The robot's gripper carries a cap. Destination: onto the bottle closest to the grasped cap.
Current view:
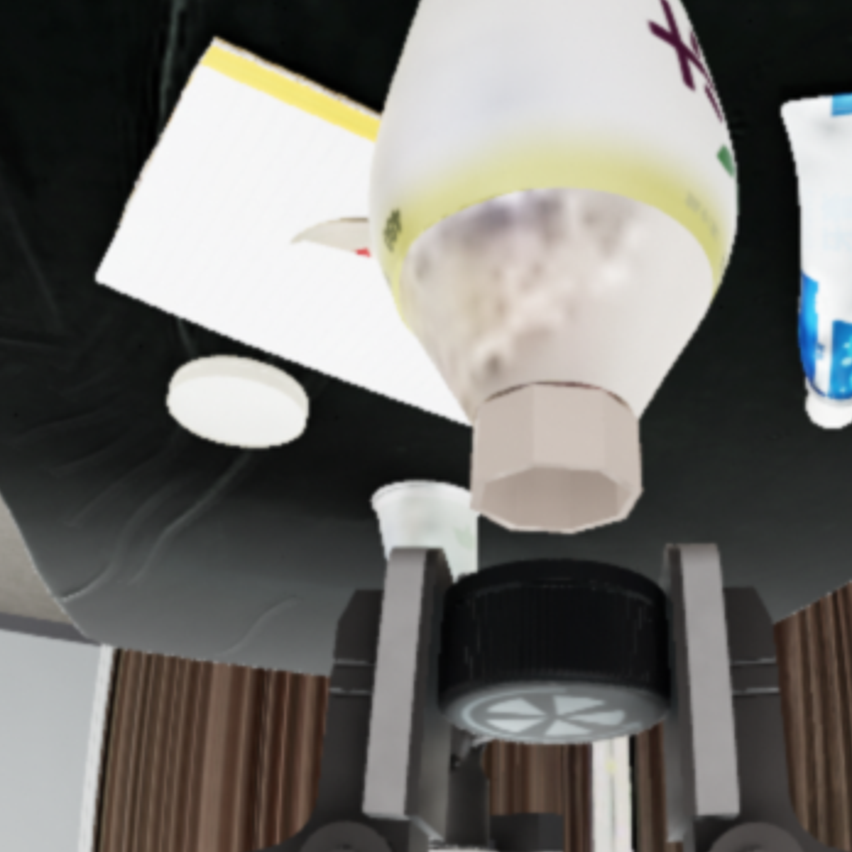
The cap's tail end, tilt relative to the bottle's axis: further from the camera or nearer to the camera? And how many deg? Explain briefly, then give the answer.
Leading end at [554, 607]
10 mm back along its center line: [554, 674]
If it were straight, that would be at [555, 676]
The difference has a component of 1.7 px nearer to the camera
At about 1.63 px/mm, that's 1.7 / 1.63 = 1.0 mm
Its tail end leans asin(1.0 / 10) = 6° that way, so its leading end points further from the camera
=> nearer, 6 deg
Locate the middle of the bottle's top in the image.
[554, 500]
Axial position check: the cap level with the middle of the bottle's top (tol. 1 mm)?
no
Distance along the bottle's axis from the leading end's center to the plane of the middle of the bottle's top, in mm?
16.4 mm
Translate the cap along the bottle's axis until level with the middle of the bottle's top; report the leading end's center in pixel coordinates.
[554, 501]
